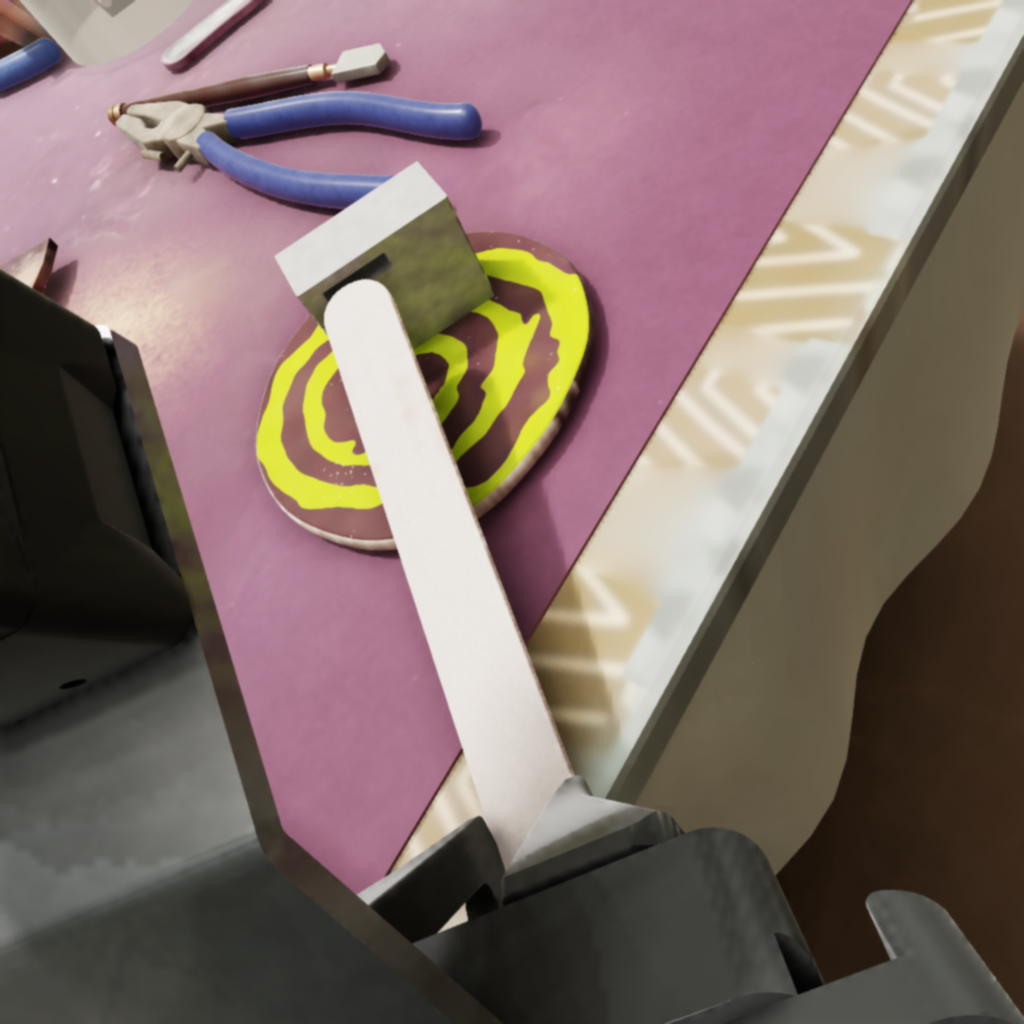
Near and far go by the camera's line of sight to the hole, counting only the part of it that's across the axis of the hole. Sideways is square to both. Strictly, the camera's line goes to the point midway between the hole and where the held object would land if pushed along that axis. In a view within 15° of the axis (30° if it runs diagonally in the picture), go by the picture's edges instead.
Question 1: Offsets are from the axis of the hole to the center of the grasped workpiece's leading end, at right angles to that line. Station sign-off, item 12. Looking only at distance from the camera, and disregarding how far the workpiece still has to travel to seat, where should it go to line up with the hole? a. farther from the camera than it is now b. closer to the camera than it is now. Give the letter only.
a
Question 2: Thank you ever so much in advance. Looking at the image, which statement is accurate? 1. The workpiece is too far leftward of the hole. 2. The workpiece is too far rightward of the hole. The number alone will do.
1
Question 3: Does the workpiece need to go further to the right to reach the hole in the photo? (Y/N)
Y
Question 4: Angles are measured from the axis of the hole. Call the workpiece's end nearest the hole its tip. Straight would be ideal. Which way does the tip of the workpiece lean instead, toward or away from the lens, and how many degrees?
Toward the lens, 11°
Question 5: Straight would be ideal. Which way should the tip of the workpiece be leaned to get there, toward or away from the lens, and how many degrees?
Away from the lens, 11°
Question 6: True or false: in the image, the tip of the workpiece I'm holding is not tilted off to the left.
True
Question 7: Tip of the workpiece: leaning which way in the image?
Right
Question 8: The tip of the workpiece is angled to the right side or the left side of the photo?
It is angled to the right side.
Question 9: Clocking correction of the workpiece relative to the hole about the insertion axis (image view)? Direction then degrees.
CW 2 deg
